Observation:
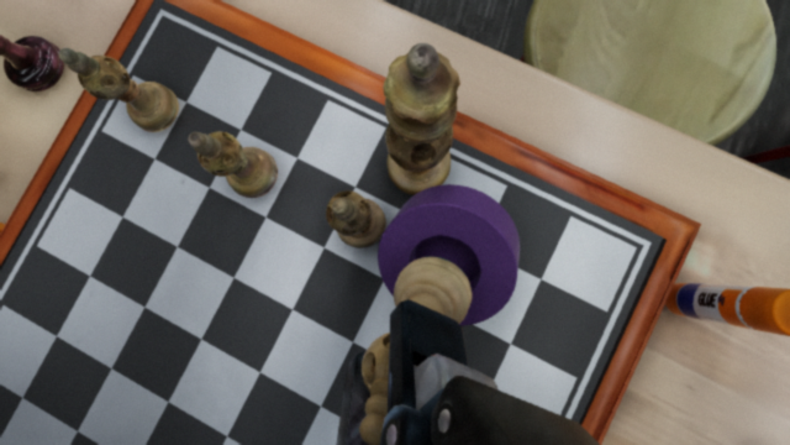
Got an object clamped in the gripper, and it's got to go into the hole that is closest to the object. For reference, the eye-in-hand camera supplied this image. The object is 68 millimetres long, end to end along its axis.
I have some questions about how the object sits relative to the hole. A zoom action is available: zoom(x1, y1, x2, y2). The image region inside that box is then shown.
zoom(260, 55, 650, 445)
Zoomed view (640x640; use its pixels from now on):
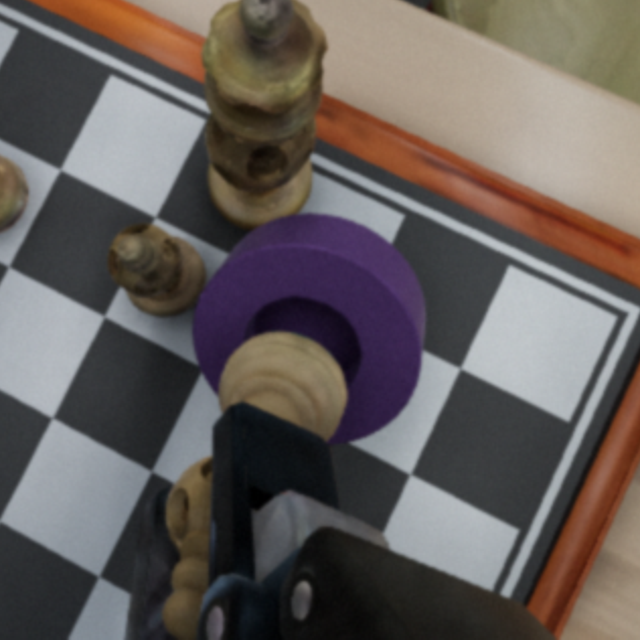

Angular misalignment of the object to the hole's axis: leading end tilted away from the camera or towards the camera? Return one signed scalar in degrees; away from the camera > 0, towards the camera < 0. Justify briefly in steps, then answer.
If it were straight, the object would be seen about 36° from end-on
It's seen about 36° from end-on
Its tail end leans 36 - 36 = 0°
So: 0

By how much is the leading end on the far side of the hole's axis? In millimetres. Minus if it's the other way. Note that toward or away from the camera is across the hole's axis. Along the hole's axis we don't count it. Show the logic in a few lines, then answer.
Leading end at (285, 383), hole at (301, 351)
Gap along the axis ≈ 19.8 mm
Pushed straight in, it lands at (302, 341)
Its miss has a component of 10.5 px towards the camera
Scale that way ≈ 3.28 px/mm
Offset = 10.5 / 3.28 = 3.2 mm
So: -3.2

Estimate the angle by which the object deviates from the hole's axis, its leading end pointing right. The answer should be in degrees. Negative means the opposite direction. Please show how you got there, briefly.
Leading end at (285, 383)
50 mm back along its center line: (217, 543)
If it were straight, that would be at (221, 544)
The difference has a component of 4.1 px left
At about 5.92 px/mm, that's 4.1 / 5.92 = 0.7 mm
Its tail end leans asin(0.7 / 50) = 1° that way, so its leading end points right
So: 1
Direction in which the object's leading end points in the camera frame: [0.31, -0.42, 0.85]
